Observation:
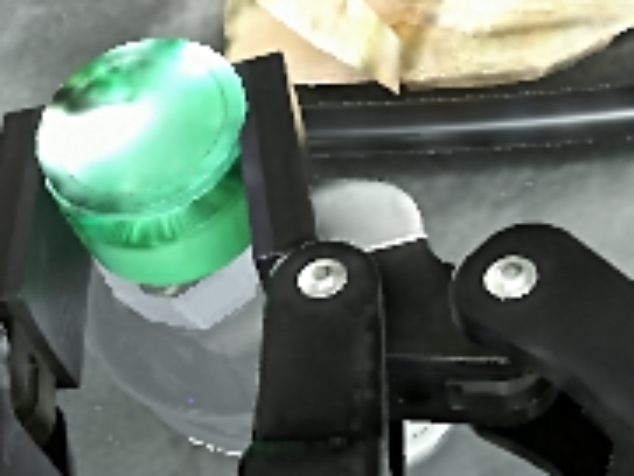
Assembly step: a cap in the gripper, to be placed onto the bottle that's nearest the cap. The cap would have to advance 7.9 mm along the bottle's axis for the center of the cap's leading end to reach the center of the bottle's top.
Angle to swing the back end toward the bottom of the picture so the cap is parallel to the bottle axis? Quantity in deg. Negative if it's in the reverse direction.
+11.8

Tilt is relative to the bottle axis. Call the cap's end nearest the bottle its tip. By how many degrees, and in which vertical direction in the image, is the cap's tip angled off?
11.8° down

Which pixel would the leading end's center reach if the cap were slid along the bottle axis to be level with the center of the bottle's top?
x=191, y=213

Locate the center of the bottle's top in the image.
x=164, y=233

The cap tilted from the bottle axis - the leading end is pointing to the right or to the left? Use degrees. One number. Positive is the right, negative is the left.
-2.2

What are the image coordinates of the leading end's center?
x=175, y=197

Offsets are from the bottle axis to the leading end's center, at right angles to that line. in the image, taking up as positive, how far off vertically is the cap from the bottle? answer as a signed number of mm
+2.7 mm

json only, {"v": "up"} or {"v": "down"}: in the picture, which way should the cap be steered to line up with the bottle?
{"v": "down"}

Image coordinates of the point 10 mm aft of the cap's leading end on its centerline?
x=156, y=160
